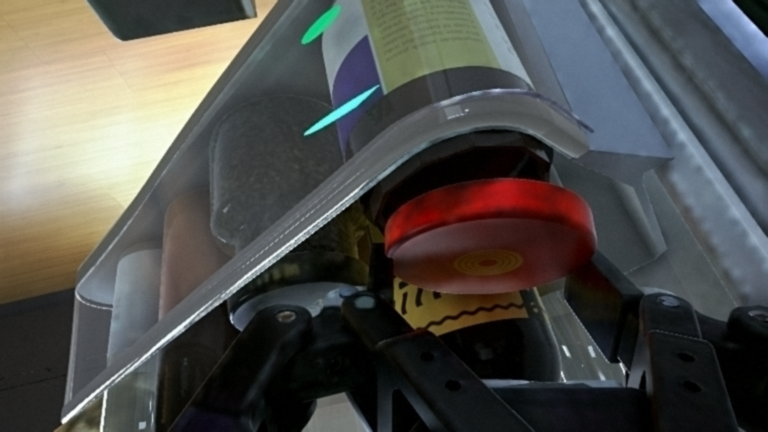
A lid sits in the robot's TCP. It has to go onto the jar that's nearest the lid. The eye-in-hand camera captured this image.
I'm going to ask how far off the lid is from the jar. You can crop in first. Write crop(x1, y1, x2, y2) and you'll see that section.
crop(310, 0, 670, 360)
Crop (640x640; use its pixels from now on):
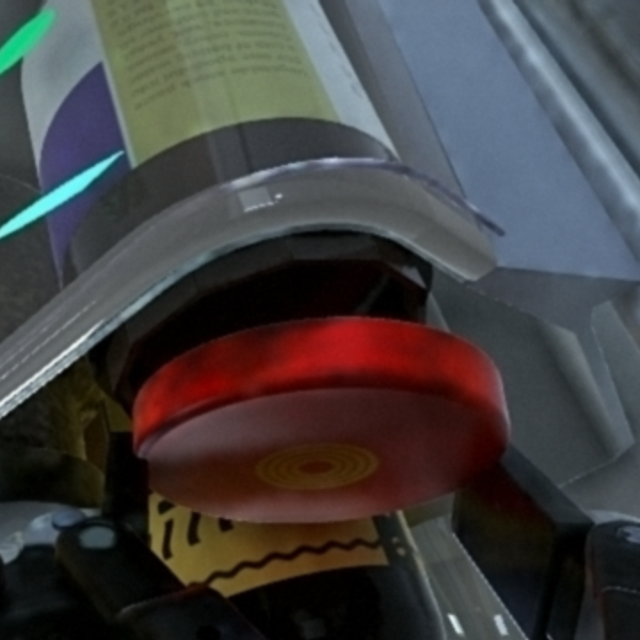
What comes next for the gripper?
Tilt the lid's rear end 12° right, pivoting on its leading end. Move the lid 3.6 mm left and 6.9 mm toward the camera. Then push it straight on.
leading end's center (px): [310, 410]
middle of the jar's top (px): [272, 365]
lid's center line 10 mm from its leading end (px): [315, 462]
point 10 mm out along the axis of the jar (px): [289, 413]
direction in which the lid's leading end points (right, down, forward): [0.01, -0.88, 0.47]
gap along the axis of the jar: 7.6 mm
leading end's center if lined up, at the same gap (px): [285, 401]
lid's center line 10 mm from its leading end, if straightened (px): [328, 460]
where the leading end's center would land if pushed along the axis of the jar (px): [297, 375]
